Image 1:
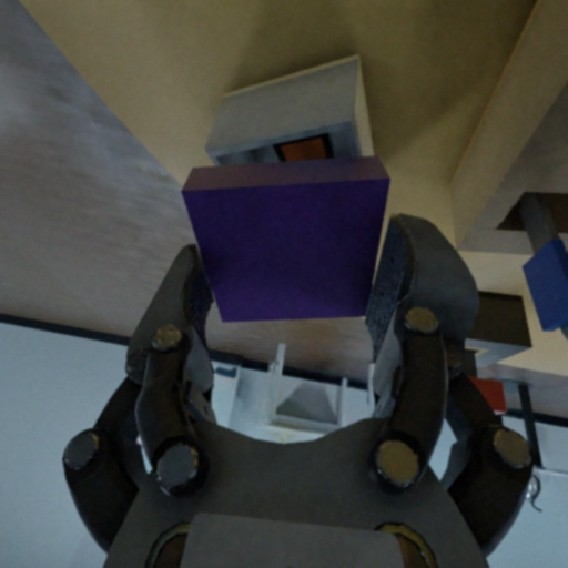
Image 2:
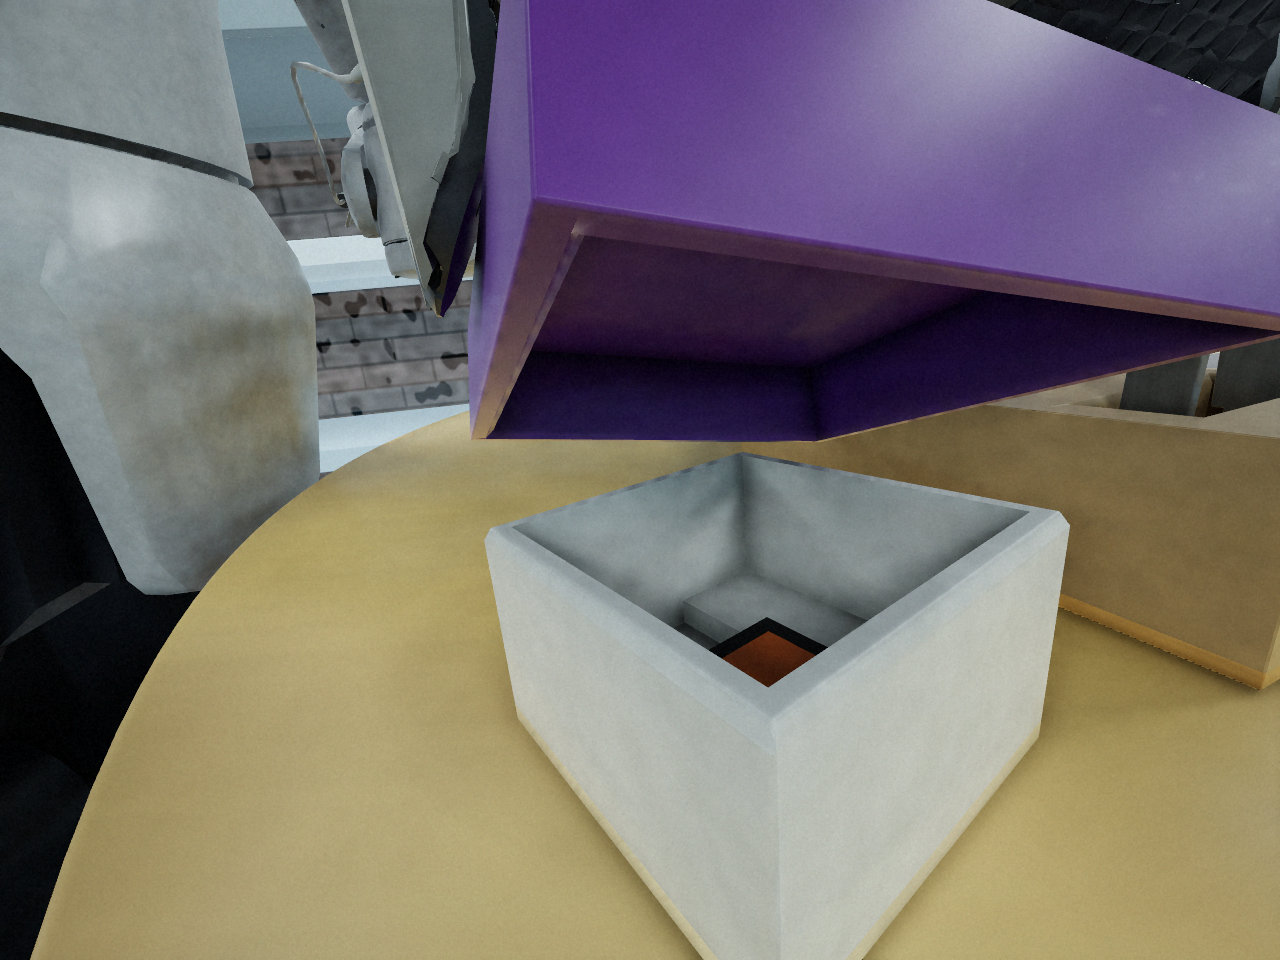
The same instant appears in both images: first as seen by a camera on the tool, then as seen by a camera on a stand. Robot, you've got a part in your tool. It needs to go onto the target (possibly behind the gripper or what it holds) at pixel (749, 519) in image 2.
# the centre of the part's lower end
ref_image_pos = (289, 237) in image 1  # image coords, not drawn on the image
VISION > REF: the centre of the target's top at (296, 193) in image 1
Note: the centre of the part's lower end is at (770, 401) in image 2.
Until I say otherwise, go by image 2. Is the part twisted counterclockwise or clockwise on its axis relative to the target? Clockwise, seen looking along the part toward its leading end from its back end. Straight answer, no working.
clockwise

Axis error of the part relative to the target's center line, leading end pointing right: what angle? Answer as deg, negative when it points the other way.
1.8

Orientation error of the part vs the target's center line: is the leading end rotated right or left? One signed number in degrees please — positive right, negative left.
1.8

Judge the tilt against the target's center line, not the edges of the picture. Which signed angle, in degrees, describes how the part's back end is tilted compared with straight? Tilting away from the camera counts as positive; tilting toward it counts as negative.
+20.7°

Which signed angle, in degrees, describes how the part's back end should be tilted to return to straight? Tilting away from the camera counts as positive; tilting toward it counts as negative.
-20.7°

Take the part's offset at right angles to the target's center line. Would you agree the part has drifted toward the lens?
Yes

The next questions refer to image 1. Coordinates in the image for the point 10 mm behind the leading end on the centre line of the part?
(289, 252)

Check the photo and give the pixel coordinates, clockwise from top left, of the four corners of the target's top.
(203, 151), (353, 117), (374, 227), (262, 238)

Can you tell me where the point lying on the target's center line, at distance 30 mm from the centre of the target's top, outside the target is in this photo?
(286, 252)

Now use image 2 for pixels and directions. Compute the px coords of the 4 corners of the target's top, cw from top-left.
(482, 527), (741, 450), (1070, 510), (773, 731)

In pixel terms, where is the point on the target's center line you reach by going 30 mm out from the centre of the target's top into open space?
(741, 298)

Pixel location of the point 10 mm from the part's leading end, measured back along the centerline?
(764, 319)

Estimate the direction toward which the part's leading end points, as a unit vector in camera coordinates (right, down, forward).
[0.05, 1.00, -0.07]

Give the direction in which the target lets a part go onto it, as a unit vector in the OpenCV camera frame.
[0.09, 0.95, 0.29]

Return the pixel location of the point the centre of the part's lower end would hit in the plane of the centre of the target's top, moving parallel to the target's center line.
(773, 539)

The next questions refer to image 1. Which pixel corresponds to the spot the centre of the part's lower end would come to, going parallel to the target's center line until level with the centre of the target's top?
(295, 204)

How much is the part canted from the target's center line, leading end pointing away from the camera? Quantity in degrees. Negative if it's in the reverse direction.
19.9

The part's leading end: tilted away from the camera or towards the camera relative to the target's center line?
away
